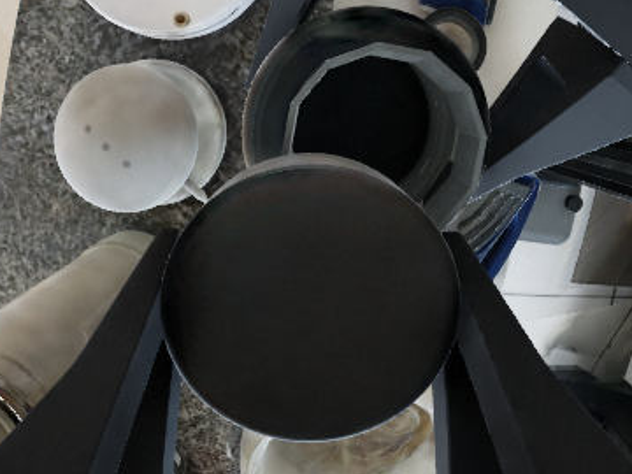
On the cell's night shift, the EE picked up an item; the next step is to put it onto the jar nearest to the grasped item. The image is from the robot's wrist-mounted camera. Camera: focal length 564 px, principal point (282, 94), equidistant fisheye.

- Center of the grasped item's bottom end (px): (309, 278)
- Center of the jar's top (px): (387, 147)
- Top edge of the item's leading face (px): (310, 152)
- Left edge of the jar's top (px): (281, 147)
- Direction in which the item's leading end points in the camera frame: [0.02, 0.01, 1.00]
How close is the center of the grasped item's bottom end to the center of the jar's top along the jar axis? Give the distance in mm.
Hard to tell when looking along the axis: probably 3 to 15 mm. A side view would help.
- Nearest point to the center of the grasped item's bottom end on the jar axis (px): (394, 153)
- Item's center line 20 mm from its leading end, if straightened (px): (310, 321)
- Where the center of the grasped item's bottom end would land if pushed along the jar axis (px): (309, 263)
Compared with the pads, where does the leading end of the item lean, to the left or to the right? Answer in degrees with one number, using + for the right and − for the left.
0
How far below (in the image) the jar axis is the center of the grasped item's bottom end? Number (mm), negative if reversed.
23.2
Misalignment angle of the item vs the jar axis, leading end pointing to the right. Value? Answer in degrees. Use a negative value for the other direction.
-1
